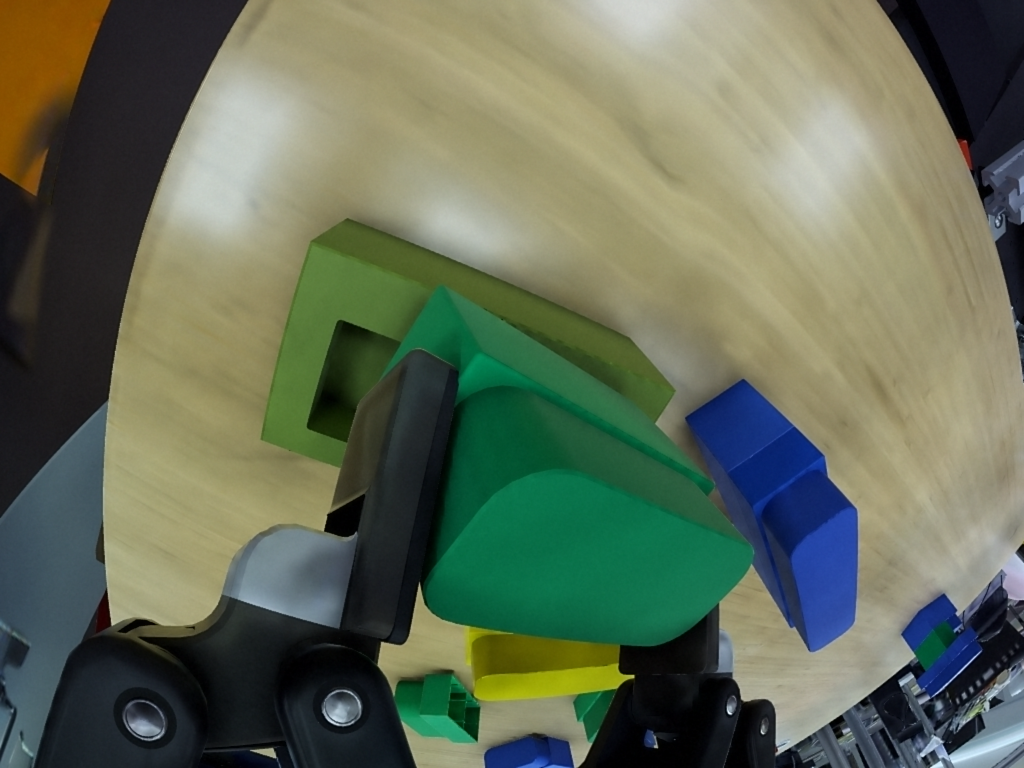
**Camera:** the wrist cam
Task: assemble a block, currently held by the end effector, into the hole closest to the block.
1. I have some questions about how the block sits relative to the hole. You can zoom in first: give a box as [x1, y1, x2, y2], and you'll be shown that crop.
[220, 120, 850, 750]
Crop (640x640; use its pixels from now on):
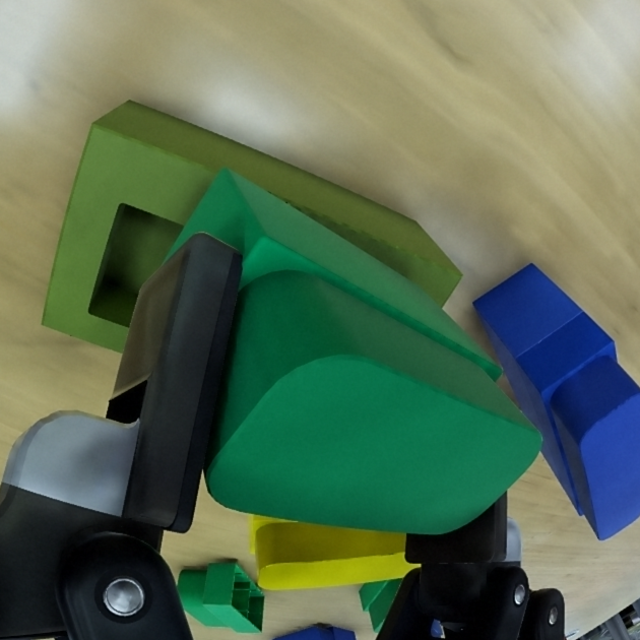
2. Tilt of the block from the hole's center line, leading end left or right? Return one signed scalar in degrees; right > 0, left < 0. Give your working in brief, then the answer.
Leading end at [298, 286]
50 mm back along its center line: [389, 436]
If it were straight, that would be at [339, 448]
The difference has a component of 52.1 px right
At about 6.33 px/mm, that's 52.1 / 6.33 = 8.2 mm
Its rear end leans asin(8.2 / 50) = 9° that way, so its leading end points left
Answer: -9
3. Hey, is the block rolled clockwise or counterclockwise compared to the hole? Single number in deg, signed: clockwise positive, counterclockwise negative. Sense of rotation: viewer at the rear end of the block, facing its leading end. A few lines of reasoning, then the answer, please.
Across its leading end, its midline runs from [263, 335] to [336, 234]
Matched to the hole, that would run from [273, 339] to [327, 229]
So it's rolled about 11° clockwise
Answer: 11
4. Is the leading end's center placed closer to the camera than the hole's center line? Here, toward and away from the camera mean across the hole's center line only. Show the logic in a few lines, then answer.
Leading end at [298, 286], hole at [220, 303]
Gap along the axis ≈ 8.7 mm
Pushed straight in, it lands at [294, 269]
Its miss has a component of 26.4 px closer to the camera
Scale that way ≈ 3.36 px/mm
Offset = 26.4 / 3.36 = 7.9 mm
Answer: yes
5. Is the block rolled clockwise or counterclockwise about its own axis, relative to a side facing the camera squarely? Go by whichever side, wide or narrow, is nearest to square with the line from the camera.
counterclockwise
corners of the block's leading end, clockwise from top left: [223, 165], [421, 288], [353, 373], [149, 284]
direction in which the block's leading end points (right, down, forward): [-0.28, -0.44, 0.85]
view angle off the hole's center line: 32°
